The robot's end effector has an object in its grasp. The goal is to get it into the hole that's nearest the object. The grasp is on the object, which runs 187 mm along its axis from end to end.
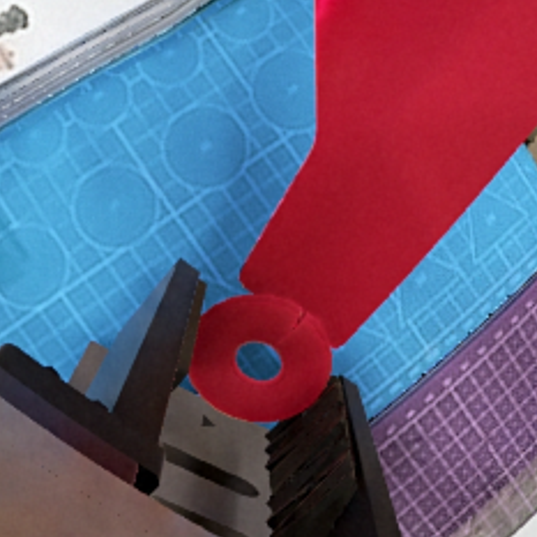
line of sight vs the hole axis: 51 deg
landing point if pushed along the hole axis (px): [185, 469]
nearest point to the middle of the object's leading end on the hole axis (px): [239, 413]
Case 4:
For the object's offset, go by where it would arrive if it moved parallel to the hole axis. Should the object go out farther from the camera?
Yes
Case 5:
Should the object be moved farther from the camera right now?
Yes
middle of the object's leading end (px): [225, 414]
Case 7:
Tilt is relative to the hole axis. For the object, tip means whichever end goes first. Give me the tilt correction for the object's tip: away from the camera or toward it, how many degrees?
Away from the camera, 6°
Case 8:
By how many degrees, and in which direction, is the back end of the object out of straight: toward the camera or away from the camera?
6°, away from the camera
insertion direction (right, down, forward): [-0.50, 0.83, 0.25]
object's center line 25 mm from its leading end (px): [272, 342]
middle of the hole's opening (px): [199, 467]
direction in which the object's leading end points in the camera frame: [-0.50, 0.85, 0.14]
